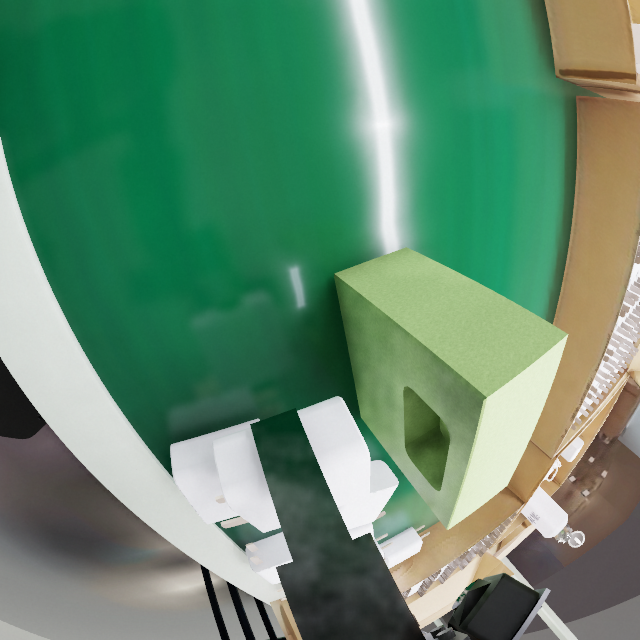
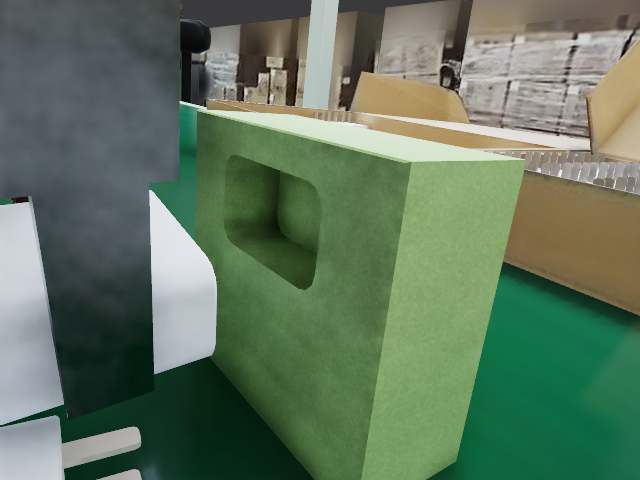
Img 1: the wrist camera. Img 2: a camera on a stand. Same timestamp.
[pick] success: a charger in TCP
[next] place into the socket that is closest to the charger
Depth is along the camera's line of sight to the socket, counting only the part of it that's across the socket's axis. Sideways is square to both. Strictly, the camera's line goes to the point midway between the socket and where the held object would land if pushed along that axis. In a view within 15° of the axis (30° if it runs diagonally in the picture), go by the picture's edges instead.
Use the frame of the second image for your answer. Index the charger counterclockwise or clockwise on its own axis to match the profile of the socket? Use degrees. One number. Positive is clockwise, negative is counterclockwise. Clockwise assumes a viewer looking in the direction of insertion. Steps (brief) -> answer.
Across its leading end, its midline runs from (177, 217) to (179, 308)
Matched to the socket, that would run from (174, 214) to (182, 312)
So it's rolled about 9° clockwise
So: -9
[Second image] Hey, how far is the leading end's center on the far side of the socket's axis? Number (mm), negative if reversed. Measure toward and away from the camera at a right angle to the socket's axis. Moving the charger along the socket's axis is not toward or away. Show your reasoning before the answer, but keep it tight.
The second image: leading end at (178, 265), socket at (264, 216)
The first image: leading end at (356, 449), socket at (423, 443)
Let g be the gap along the axis, d the offset away from the second image's camera, and s the offset downward in the second image
s ≈ 10.6 mm
In the second image it looks 23.9 mm out along the axis: 0.87 g + 0.5 d - 0.02 s = 23.9
In the first image it looks 24.2 mm out along the axis: 0.94 g - 0.23 d + 0.25 s = 24.2
Solving: g = 24.4 mm, d = 5.8 mm
So: +5.8
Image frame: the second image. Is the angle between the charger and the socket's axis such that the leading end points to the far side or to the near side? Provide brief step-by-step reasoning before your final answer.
If it were straight, the charger would be seen about 71° from end-on
It's seen about 74° from end-on
Its rear end leans 74 - 71 = 3° to the far side, so its leading end points to the near side
So: near side
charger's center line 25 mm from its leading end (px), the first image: (297, 472)
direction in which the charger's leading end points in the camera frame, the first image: [0.93, -0.32, 0.18]
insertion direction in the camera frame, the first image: [0.90, -0.37, 0.23]
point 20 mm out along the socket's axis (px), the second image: (197, 222)
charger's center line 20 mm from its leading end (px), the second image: (97, 282)
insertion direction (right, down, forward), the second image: [0.80, -0.11, 0.59]
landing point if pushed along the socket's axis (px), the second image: (258, 253)
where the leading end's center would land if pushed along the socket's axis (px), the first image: (407, 422)
